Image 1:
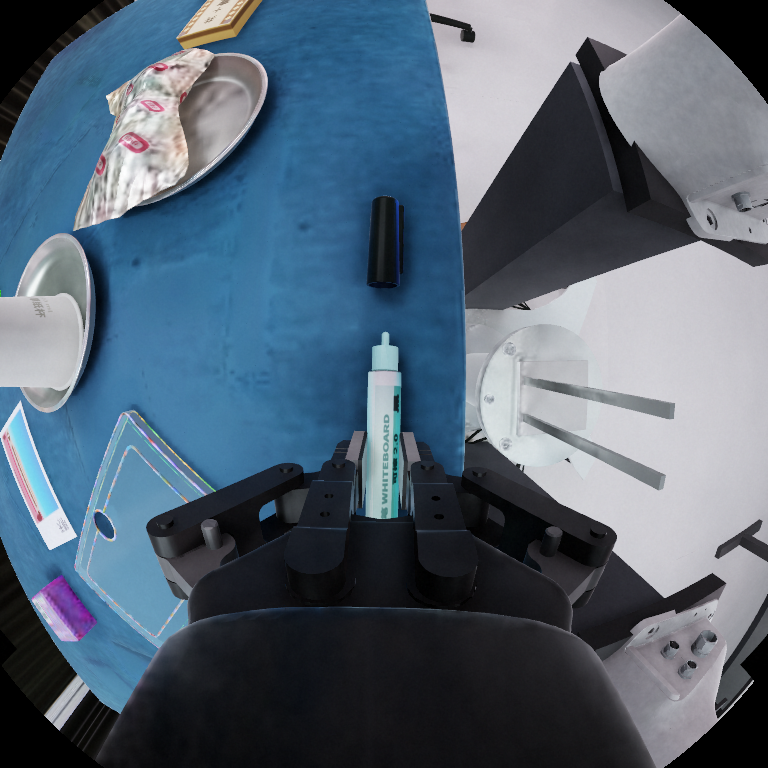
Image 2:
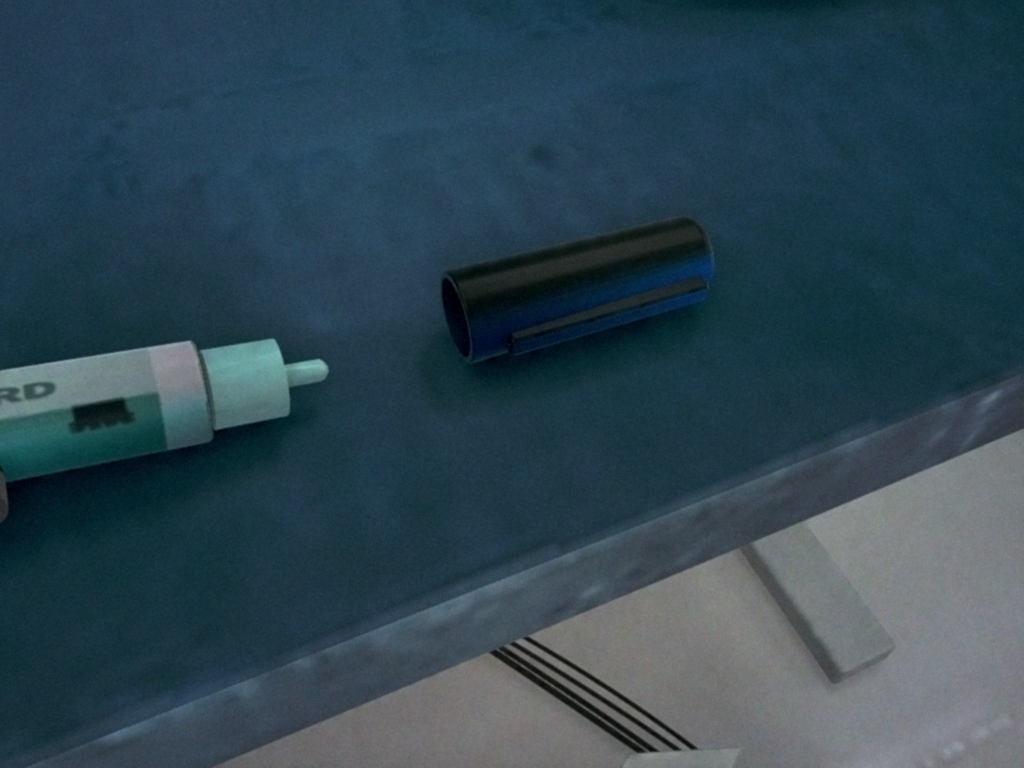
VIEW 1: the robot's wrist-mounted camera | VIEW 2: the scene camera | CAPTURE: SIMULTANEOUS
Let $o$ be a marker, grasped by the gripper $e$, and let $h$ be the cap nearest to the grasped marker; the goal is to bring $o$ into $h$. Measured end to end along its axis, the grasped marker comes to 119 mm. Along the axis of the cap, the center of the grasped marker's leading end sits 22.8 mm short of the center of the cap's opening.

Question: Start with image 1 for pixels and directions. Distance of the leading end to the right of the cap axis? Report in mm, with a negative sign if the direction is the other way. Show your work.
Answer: Leading end at x=385, y=331, cap at x=383, y=285
Gap along the axis ≈ 22.8 mm
Pushed straight in, it lands at x=386, y=286
Its miss has a component of 3.6 px to the right
Scale that way ≈ 2.04 px/mm
Offset = 3.6 / 2.04 = 1.8 mm
=> 1.8
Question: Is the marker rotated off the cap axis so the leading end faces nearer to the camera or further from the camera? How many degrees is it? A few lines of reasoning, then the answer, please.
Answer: Leading end at x=385, y=331
50 mm back along its center line: x=383, y=435
If it were straight, that would be at x=383, y=432
The difference has a component of 3.7 px nearer to the camera
At about 0.49 px/mm, that's 3.7 / 0.49 = 7.6 mm
Its rear end leans asin(7.6 / 50) = 9° that way, so its leading end points further from the camera
=> Further, 9°
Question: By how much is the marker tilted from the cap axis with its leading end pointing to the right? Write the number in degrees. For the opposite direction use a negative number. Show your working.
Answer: Leading end at x=385, y=331
50 mm back along its center line: x=383, y=435
If it were straight, that would be at x=383, y=432
The difference has a component of 0.2 px to the right
At about 2.04 px/mm, that's 0.2 / 2.04 = 0.1 mm
Its rear end leans asin(0.1 / 50) = 0° that way
=> 0
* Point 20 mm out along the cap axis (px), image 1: x=382, y=325
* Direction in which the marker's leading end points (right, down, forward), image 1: [0.02, -1.00, 0.06]
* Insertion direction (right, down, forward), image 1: [0.02, -1.00, -0.09]
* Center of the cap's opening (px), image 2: x=455, y=317
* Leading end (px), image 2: x=328, y=368
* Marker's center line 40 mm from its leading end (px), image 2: x=61, y=416
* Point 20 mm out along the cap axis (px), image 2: x=340, y=349
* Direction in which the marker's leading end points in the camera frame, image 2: [0.91, -0.18, 0.38]
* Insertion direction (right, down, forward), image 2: [0.92, -0.28, 0.27]
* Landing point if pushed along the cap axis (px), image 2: x=459, y=331
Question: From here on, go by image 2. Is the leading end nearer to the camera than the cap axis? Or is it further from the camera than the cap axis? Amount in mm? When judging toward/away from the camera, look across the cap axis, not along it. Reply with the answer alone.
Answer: Further, 0.2 mm
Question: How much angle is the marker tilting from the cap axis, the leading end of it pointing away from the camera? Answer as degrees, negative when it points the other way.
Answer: 7
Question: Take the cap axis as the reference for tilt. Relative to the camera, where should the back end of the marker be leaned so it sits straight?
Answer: Away from the camera
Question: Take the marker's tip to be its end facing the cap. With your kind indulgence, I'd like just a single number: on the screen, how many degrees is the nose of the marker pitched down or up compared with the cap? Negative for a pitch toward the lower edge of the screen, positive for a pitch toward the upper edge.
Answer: -5°
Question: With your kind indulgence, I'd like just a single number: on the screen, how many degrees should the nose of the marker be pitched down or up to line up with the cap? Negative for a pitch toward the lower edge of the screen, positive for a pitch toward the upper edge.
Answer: +5°
